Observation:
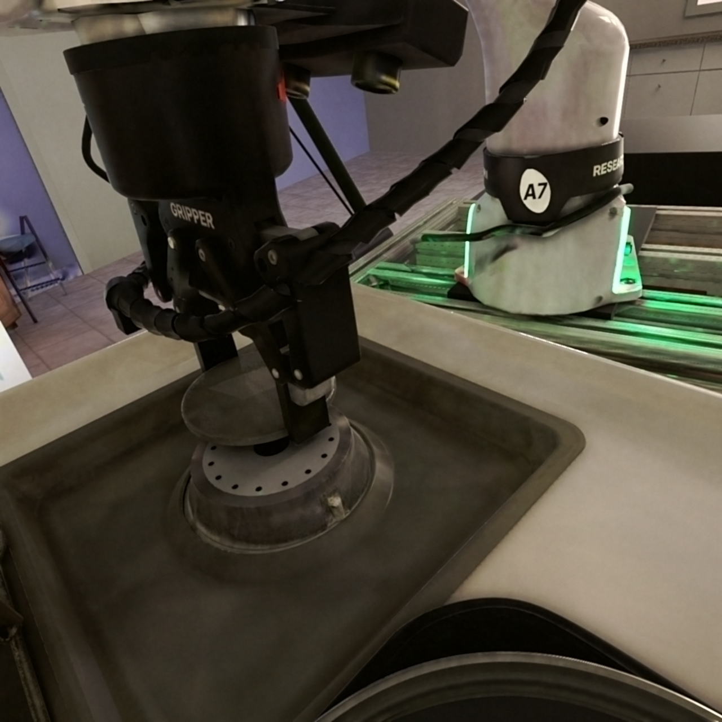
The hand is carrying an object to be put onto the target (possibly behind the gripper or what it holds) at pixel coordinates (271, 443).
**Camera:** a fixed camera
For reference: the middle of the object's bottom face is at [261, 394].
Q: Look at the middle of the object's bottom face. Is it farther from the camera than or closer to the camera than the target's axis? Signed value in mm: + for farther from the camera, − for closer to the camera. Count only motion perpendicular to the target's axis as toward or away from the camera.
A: 31.7

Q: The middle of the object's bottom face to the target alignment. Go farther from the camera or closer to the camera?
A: closer

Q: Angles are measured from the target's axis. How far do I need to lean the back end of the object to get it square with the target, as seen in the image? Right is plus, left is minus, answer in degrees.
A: -2°

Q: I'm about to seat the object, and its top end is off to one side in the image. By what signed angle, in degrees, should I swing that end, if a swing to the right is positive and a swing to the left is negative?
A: -2°

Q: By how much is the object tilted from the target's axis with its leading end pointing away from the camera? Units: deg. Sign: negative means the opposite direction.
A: 1
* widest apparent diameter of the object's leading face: 157 px
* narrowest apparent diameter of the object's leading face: 86 px
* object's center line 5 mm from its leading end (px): [259, 387]
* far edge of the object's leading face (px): [250, 358]
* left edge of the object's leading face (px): [183, 415]
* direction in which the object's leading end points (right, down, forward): [0.09, 0.84, 0.53]
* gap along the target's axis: 8.9 mm
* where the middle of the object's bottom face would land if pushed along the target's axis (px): [264, 408]
